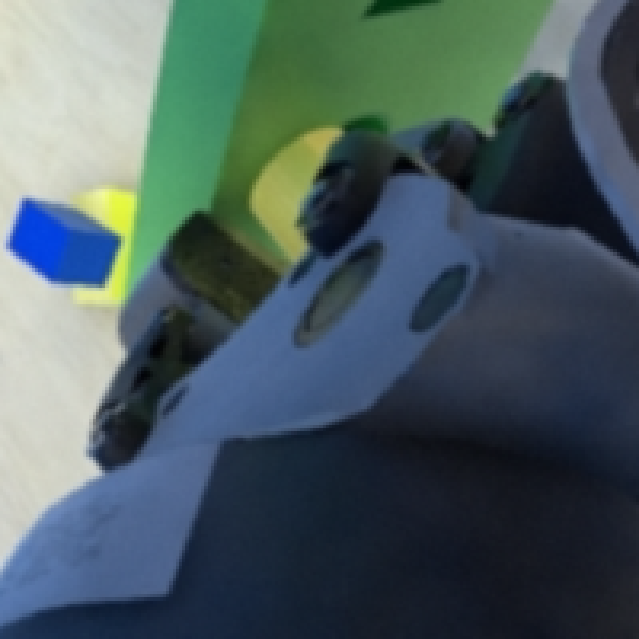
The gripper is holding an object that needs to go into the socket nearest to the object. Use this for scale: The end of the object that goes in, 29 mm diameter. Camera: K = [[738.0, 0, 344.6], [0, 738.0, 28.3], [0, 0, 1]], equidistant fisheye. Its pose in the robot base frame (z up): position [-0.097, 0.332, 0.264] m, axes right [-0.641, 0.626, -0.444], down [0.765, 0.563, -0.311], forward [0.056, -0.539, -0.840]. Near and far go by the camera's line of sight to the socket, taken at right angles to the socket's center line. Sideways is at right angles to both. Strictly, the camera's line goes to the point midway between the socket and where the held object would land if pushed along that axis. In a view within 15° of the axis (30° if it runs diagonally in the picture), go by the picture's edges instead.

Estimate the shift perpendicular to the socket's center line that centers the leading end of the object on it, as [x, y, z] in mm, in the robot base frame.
[-5.8, 0.0, -13.5]
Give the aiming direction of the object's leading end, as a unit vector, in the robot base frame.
[0.01, -1.00, -0.02]
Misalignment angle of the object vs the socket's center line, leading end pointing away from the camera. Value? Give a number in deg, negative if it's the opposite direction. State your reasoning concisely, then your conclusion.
Leading end at (301, 175)
10 mm back along its center line: (327, 204)
If it were straight, that would be at (327, 204)
The difference has a component of 0.4 px nearer to the camera
At about 1.79 px/mm, that's 0.4 / 1.79 = 0.2 mm
Its rear end leans asin(0.2 / 10) = 1° that way, so its leading end points further from the camera
Final answer: 1
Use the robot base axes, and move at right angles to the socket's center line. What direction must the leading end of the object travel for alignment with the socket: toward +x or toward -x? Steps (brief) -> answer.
Move to the right ≈ 8.9 mm, along [-0.97, 0.00, -0.24]
Move further from the camera ≈ 11.6 mm, along [0.24, 0.00, -0.97]
x: 8.9 × -0.97 + 11.6 × 0.24 = -5.8 mm
Final answer: -x
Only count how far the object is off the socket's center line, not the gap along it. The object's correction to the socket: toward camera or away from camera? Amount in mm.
Away from camera, 11.6 mm.
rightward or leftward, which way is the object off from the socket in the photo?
leftward
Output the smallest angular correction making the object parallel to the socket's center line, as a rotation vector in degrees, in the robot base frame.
[-1, 0, 0]
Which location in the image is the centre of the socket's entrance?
(341, 163)
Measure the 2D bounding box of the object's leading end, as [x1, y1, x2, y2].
[250, 127, 349, 219]
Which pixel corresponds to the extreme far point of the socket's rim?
(357, 182)
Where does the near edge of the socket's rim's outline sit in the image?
(323, 142)
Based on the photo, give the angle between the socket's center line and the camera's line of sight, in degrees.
64°
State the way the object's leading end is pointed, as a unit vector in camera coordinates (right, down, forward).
[-0.62, -0.55, 0.56]
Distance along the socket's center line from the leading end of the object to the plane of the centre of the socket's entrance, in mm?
0.7 mm
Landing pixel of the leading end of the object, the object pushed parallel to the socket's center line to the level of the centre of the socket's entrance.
(299, 173)
